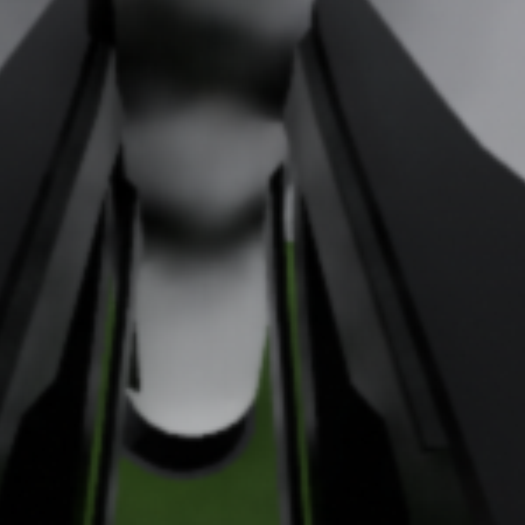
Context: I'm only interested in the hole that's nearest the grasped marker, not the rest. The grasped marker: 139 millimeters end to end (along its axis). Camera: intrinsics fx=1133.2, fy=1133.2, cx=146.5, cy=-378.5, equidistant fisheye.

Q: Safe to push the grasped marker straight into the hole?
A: No. Move the grasped marker 1.5 mm to the left. Then guide it straight in.
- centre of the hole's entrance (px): (180, 416)
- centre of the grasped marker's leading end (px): (192, 381)
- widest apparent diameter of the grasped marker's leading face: 130 px
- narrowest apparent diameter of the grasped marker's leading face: 112 px
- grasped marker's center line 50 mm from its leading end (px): (197, 197)
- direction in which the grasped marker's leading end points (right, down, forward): [0.02, 0.86, 0.50]
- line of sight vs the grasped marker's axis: 21°
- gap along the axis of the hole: 14.0 mm
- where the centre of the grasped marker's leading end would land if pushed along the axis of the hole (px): (191, 416)
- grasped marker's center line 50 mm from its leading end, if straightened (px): (194, 195)
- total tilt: 0°
